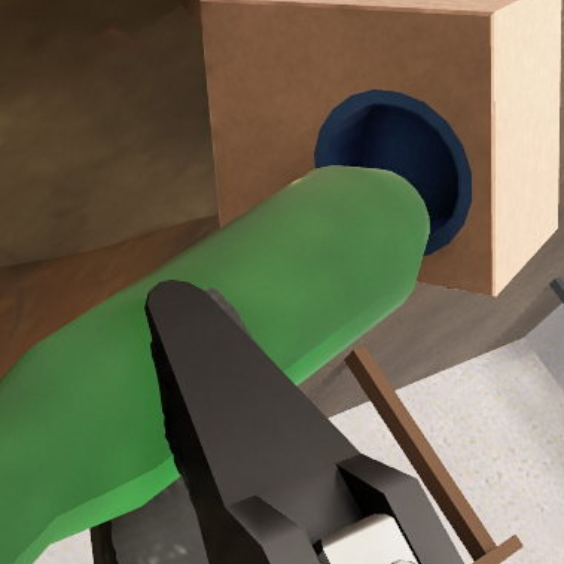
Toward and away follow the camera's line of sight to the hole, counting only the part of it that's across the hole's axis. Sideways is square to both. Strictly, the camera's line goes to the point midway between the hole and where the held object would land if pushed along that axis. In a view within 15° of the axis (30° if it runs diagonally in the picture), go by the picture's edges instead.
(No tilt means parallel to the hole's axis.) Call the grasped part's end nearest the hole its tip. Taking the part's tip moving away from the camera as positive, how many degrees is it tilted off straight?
-6°

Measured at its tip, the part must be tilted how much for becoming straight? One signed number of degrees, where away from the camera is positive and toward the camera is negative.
+6°

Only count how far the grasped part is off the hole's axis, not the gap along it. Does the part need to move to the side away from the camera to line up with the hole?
Yes

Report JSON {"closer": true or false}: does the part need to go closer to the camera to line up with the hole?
{"closer": false}

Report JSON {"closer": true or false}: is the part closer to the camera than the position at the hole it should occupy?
{"closer": true}

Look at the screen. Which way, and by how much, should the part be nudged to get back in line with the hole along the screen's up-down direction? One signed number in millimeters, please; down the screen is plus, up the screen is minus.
-5.2 mm

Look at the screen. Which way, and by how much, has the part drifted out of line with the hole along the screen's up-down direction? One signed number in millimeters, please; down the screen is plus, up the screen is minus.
+5.2 mm
